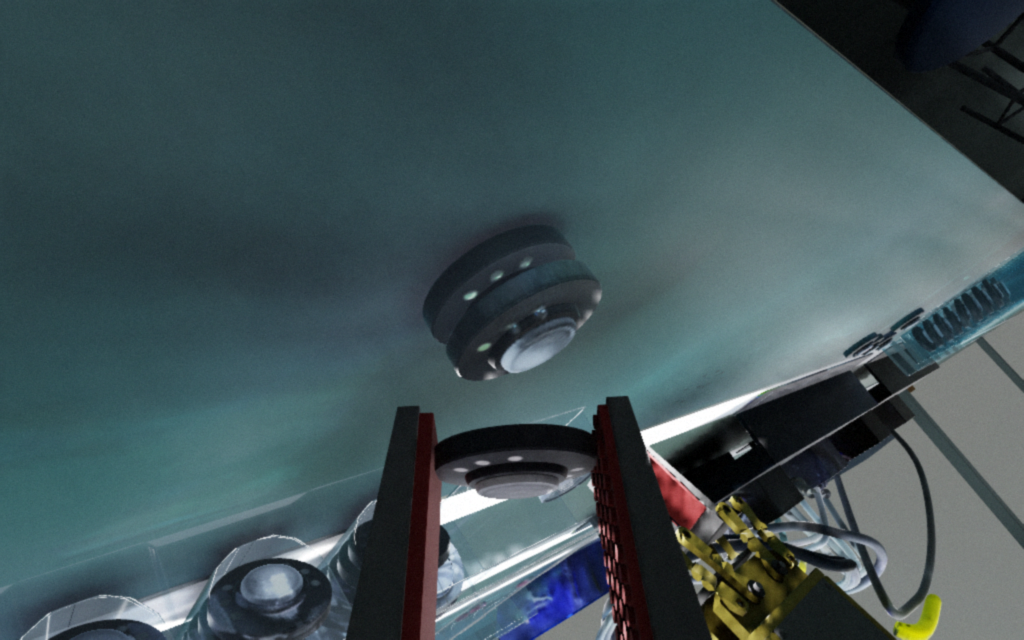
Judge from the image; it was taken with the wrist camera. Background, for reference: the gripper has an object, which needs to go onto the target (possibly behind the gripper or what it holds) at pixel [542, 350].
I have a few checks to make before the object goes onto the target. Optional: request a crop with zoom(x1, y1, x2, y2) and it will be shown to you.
zoom(400, 260, 720, 580)
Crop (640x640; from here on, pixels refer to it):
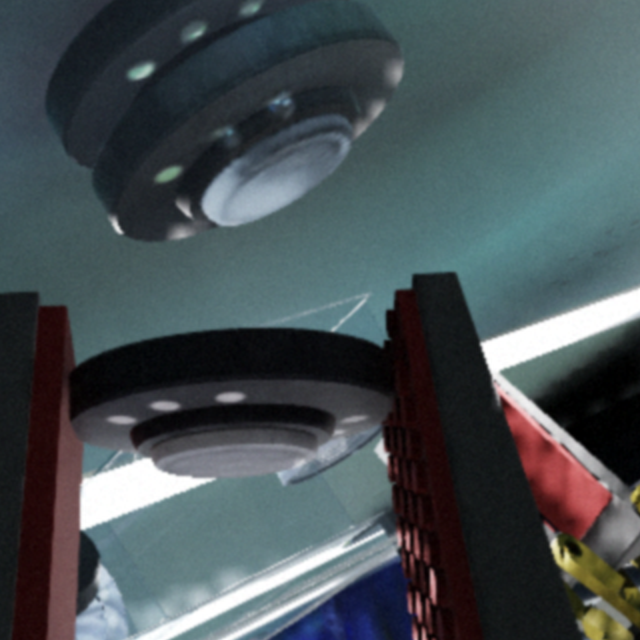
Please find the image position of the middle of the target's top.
(285, 180)
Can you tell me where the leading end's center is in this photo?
(229, 374)
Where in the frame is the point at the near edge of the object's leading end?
(199, 330)
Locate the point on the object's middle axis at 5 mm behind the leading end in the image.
(232, 419)
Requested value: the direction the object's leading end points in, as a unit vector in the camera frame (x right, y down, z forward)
[-0.06, -0.90, 0.42]
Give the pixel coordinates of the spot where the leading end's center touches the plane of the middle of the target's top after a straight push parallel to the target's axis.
(177, 284)
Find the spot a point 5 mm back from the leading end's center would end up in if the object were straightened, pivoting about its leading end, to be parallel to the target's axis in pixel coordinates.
(252, 413)
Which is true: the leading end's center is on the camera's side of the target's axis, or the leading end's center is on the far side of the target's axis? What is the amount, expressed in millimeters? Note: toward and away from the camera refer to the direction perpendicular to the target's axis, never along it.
12 mm to the far side
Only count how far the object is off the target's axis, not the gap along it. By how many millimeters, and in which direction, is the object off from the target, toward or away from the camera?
12 mm away from the camera
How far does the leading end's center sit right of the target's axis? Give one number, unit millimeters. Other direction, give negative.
-16
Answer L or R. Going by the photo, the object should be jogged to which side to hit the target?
R
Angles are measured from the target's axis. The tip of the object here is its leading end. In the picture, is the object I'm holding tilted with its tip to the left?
No
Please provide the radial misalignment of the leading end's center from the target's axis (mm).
20
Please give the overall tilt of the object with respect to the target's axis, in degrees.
26
